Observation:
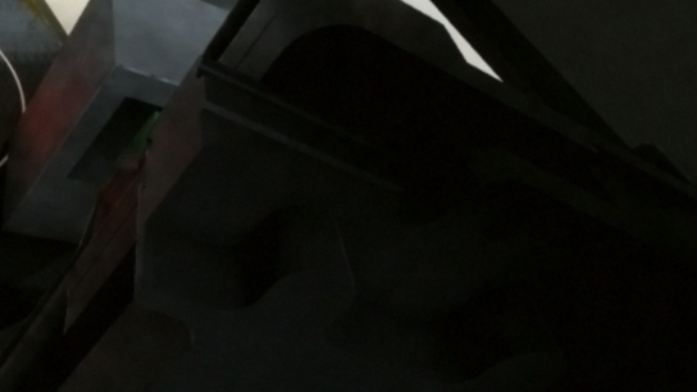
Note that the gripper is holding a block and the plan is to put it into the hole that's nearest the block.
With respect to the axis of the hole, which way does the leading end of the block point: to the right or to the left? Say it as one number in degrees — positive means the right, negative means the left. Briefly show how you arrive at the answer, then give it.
Leading end at x=167, y=165
10 mm back along its center line: x=163, y=195
If it were straight, that would be at x=170, y=195
The difference has a component of 7.1 px to the left
At about 3.67 px/mm, that's 7.1 / 3.67 = 1.9 mm
Its rear end leans asin(1.9 / 10) = 11° that way, so its leading end points to the right
So: 11
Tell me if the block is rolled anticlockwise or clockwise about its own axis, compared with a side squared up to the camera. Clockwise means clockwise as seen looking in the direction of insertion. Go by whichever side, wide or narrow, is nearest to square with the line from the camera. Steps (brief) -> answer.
Across its leading end, its midline runs from x=124, y=149 to x=207, y=180
Square to the camera, that would run from x=120, y=159 to x=213, y=171
So it's rolled about 22° clockwise
So: clockwise
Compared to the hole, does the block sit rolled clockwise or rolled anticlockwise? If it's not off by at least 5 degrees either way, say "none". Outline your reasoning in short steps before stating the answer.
Across its leading end, its midline runs from x=124, y=149 to x=207, y=180
Matched to the hole, that would run from x=125, y=148 to x=206, y=182
So it's rolled about 3° anticlockwise
So: none
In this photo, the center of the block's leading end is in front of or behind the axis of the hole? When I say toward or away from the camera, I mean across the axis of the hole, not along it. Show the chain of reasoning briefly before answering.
Leading end at x=167, y=165, hole at x=137, y=150
Gap along the axis ≈ 6.8 mm
Pushed straight in, it lands at x=165, y=146
Its miss has a component of 1.9 px toward the viewer
Scale that way ≈ 2.07 px/mm
Offset = 1.9 / 2.07 = 0.9 mm
So: in front
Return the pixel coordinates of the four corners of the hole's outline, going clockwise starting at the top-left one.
x=126, y=96, x=214, y=122, x=147, y=195, x=66, y=177
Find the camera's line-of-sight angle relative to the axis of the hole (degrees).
53
